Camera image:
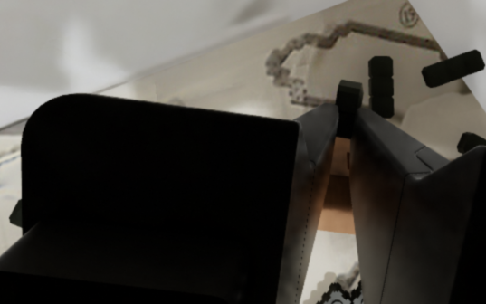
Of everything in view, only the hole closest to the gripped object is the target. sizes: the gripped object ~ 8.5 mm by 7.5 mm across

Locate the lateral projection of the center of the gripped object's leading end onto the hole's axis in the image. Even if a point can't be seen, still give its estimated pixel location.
(365, 140)
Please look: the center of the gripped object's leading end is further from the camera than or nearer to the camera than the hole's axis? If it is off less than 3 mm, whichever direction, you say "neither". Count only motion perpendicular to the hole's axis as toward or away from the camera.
neither
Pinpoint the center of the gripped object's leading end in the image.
(344, 133)
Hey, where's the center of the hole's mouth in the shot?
(362, 162)
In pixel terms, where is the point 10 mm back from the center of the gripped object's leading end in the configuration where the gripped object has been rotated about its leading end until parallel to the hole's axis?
(349, 102)
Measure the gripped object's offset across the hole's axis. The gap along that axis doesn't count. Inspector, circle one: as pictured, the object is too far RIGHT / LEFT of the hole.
Left
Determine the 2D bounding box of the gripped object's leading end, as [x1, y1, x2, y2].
[330, 125, 355, 141]
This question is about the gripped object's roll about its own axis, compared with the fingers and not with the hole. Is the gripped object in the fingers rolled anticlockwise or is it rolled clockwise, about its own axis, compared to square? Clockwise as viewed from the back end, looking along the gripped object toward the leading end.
Clockwise
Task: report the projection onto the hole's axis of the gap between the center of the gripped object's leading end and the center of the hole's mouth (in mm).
7.2
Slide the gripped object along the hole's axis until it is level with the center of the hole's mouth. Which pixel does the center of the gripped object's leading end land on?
(340, 155)
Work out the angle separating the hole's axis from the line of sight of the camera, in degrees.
62
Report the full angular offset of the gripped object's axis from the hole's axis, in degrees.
0
